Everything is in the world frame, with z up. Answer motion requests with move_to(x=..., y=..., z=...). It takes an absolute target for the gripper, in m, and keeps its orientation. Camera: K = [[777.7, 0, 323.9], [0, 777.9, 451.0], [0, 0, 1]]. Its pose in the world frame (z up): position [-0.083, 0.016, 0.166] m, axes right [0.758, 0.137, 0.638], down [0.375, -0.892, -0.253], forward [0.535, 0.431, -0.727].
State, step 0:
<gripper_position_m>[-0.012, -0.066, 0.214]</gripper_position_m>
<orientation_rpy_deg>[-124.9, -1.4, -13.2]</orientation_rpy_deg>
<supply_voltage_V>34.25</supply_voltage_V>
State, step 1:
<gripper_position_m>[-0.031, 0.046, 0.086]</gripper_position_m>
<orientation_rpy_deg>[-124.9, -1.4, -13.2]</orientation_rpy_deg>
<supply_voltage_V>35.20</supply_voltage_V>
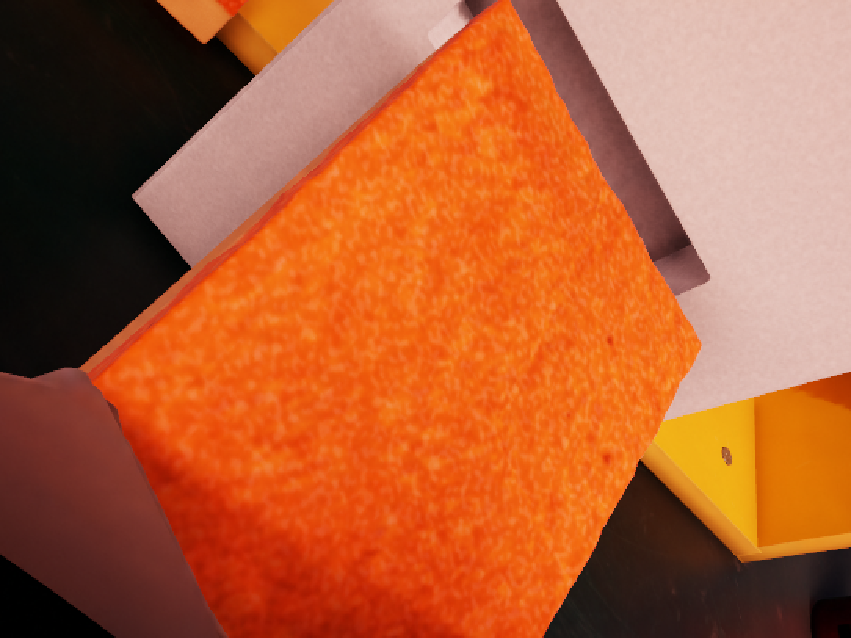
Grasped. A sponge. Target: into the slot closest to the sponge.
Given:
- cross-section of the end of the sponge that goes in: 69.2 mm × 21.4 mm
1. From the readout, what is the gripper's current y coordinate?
0.046

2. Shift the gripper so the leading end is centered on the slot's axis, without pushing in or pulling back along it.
move_to(x=-0.034, y=0.047, z=0.084)

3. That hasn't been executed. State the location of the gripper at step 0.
[-0.012, -0.066, 0.214]
